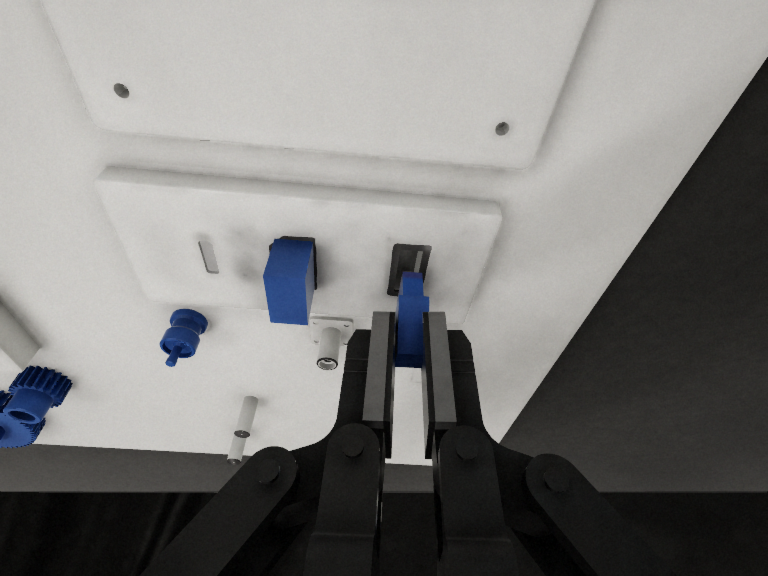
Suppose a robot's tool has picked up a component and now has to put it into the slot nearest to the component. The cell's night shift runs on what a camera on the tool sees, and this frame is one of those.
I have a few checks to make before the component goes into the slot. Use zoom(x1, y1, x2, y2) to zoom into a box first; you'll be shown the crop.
zoom(290, 230, 480, 420)
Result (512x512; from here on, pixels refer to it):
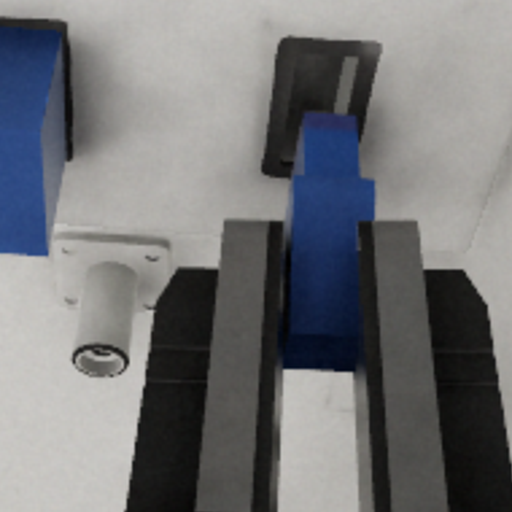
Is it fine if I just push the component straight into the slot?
Not yet. Tilt the component's tail end 10° towards the camera, pivoting on its leading end. Move the component 5.8 mm towards the camera. Then guide it straight in.
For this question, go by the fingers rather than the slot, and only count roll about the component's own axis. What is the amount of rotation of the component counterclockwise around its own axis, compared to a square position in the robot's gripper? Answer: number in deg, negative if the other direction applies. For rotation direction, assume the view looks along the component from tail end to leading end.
-6
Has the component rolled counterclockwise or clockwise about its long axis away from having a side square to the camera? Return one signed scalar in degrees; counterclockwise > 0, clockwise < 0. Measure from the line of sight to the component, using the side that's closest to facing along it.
-8
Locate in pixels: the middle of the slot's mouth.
[317, 114]
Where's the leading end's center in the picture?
[320, 156]
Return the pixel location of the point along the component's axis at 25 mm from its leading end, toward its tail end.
[323, 340]
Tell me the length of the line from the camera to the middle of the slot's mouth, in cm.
13.8 cm
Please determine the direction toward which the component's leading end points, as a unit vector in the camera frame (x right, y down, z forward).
[0.02, -0.83, 0.56]
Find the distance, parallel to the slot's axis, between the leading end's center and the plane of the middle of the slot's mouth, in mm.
1.7 mm
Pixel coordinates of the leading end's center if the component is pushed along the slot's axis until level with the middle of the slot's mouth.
[320, 147]
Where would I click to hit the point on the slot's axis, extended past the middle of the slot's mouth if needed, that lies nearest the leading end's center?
[317, 123]
